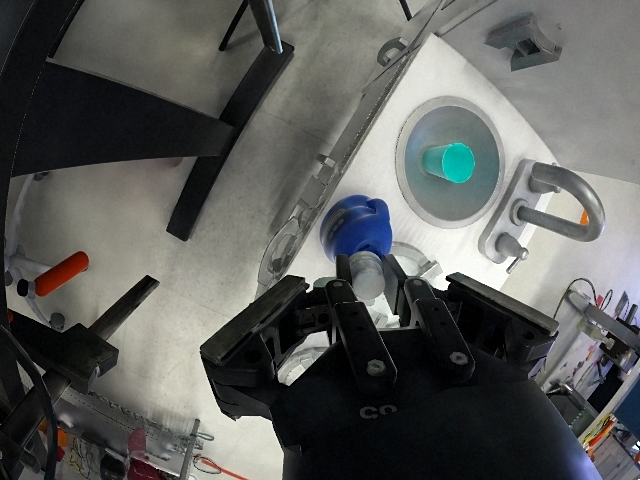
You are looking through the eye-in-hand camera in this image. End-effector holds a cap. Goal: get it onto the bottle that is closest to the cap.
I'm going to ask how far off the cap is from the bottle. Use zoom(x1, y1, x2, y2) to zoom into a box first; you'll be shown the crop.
zoom(310, 190, 420, 300)
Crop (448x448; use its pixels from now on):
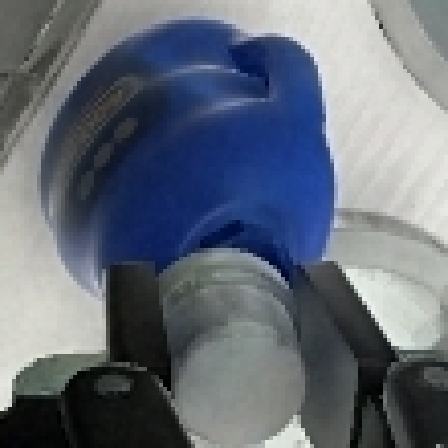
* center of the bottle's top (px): [247, 281]
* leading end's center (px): [216, 320]
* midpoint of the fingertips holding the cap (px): [220, 320]
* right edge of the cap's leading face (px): [294, 319]
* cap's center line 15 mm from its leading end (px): [232, 363]
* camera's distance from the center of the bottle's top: 21.2 cm
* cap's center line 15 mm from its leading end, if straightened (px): [241, 360]
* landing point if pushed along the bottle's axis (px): [175, 252]

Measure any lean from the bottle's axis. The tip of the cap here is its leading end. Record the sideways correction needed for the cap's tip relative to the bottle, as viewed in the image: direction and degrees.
Left, 5°

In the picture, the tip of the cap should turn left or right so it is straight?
left

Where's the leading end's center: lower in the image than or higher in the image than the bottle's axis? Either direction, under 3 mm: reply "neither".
higher

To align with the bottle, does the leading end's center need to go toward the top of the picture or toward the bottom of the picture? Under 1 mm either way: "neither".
down
